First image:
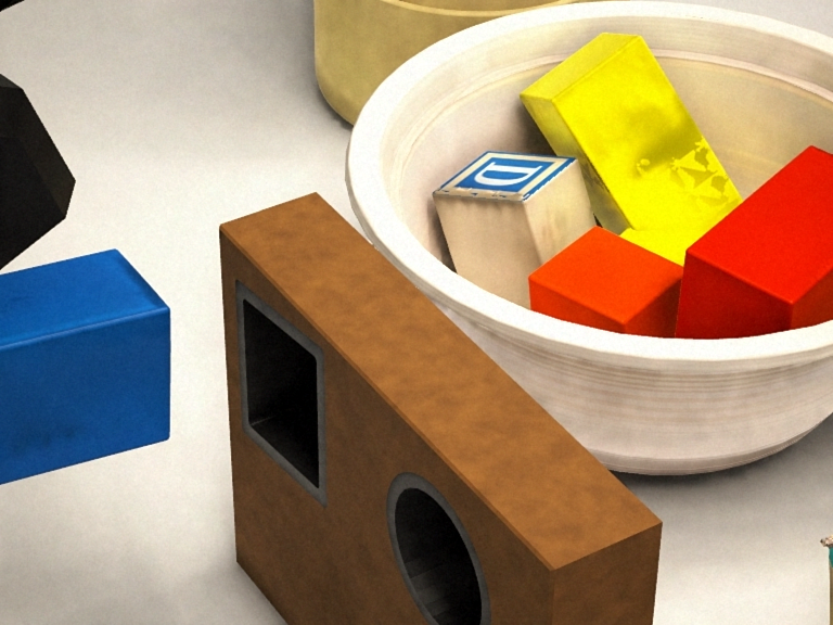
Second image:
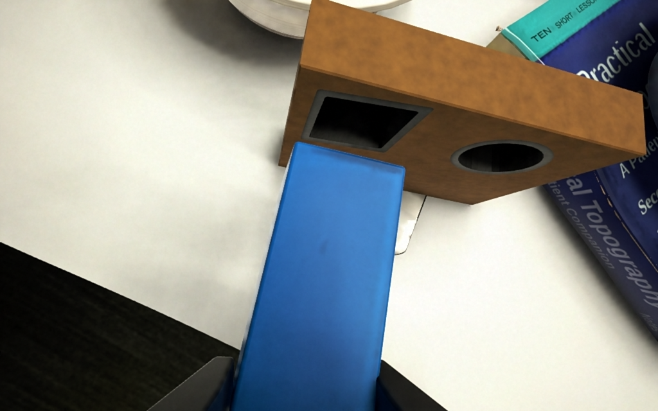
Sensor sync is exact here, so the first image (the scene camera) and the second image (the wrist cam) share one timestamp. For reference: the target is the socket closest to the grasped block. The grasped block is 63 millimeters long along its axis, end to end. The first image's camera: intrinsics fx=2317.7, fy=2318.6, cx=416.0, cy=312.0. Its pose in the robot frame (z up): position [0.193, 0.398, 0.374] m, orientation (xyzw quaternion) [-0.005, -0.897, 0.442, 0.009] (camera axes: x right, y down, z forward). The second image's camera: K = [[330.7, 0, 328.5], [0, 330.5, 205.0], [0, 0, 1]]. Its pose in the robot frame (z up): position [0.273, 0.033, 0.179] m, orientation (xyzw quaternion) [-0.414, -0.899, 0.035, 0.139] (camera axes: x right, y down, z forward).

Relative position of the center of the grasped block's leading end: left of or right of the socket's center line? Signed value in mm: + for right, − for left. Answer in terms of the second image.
-5.0
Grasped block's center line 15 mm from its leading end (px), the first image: (75, 360)
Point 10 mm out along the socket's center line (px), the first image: (238, 409)
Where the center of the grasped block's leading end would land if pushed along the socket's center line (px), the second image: (346, 96)
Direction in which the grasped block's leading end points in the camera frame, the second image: [0.19, -0.94, 0.29]
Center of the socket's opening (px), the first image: (280, 392)
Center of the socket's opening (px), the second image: (357, 126)
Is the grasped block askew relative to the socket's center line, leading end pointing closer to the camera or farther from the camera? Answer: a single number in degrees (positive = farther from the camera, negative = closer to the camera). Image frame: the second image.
5
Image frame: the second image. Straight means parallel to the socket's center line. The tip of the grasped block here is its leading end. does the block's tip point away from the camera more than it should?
yes
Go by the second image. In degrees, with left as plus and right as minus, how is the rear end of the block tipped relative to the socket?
+3°
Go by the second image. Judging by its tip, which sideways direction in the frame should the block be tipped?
Left
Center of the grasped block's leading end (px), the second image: (335, 172)
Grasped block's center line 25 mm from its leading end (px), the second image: (318, 254)
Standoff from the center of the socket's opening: 25.3 mm
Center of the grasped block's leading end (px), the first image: (146, 342)
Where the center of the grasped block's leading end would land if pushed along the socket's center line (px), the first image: (257, 303)
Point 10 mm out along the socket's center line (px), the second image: (353, 151)
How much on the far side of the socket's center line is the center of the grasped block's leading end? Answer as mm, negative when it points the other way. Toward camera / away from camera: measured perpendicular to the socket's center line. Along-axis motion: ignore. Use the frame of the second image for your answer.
-19.0
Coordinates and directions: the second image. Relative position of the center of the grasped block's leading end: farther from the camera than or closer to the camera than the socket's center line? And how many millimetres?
19.0 mm closer
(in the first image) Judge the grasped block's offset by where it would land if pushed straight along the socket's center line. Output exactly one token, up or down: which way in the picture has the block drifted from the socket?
up
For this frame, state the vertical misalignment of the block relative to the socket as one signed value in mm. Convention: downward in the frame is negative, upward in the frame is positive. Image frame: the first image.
+19.1 mm
